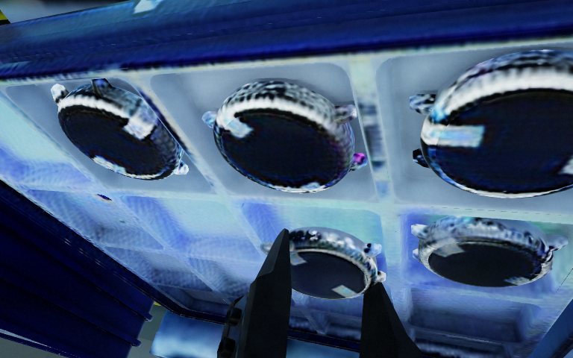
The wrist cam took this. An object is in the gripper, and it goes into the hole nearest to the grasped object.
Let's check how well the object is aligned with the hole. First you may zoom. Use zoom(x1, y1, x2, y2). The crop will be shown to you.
zoom(150, 28, 480, 358)
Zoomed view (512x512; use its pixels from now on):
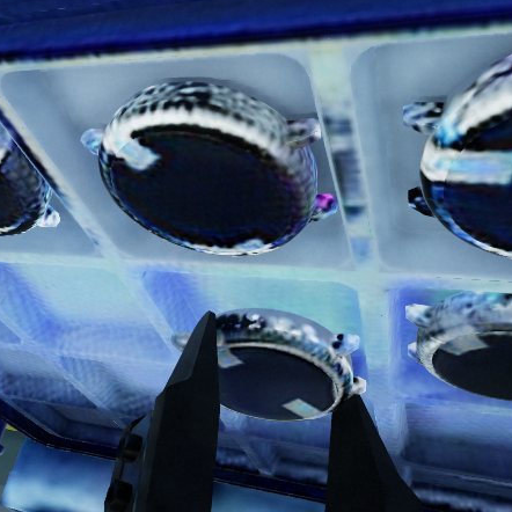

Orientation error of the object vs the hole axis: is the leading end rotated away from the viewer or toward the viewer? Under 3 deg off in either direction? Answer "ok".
away

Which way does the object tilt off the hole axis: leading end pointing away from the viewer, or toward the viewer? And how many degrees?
8.3 deg away

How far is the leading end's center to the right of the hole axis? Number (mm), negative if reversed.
3.5

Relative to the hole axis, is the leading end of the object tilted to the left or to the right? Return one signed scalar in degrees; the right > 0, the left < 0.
-3.4

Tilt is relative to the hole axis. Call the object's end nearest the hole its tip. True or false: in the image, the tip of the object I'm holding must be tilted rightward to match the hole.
True
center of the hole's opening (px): (260, 334)
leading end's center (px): (270, 348)
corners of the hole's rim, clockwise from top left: (130, 268), (357, 285), (372, 391), (196, 368)
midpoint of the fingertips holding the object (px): (274, 352)
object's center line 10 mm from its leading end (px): (266, 379)
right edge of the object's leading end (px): (345, 362)
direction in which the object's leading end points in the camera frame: [0.18, -0.72, 0.67]
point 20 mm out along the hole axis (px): (245, 402)
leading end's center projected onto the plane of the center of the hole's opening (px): (273, 336)
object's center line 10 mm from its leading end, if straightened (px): (263, 381)
